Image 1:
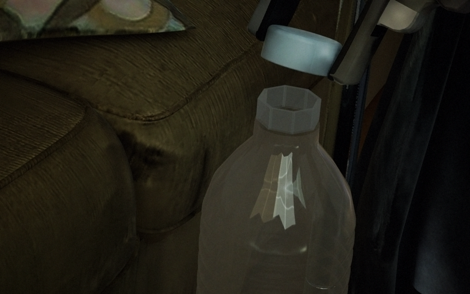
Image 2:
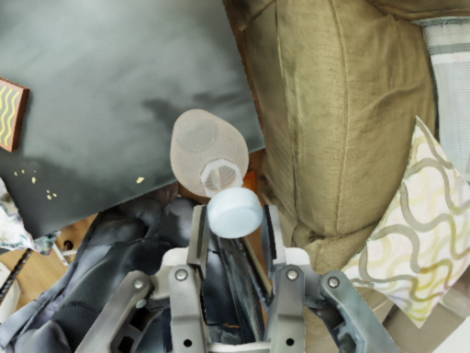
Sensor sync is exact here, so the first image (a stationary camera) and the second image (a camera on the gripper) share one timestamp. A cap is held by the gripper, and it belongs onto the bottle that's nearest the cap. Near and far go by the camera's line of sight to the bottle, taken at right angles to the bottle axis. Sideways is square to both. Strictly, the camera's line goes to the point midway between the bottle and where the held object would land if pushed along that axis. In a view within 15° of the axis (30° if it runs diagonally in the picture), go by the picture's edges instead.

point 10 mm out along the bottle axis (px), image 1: (292, 74)
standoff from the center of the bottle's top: 9 mm
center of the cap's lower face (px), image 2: (232, 206)
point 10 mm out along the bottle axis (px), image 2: (226, 190)
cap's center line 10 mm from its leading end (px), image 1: (304, 41)
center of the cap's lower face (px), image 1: (297, 66)
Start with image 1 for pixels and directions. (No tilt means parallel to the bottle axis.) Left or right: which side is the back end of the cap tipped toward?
Right
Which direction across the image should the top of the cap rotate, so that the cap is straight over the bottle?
Left
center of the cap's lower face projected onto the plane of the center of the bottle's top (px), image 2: (229, 199)
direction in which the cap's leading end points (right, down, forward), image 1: [-0.25, 0.95, 0.21]
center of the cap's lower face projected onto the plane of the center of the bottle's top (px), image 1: (295, 86)
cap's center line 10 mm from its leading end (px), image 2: (236, 219)
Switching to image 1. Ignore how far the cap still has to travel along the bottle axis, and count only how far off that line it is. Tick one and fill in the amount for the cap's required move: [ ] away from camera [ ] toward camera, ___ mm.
Toward camera, 12 mm
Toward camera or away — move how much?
12 mm toward the camera.
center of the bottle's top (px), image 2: (223, 183)
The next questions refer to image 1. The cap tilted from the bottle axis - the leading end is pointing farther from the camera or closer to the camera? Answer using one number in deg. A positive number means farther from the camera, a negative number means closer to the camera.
-17
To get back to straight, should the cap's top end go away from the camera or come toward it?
Toward
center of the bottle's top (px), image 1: (289, 98)
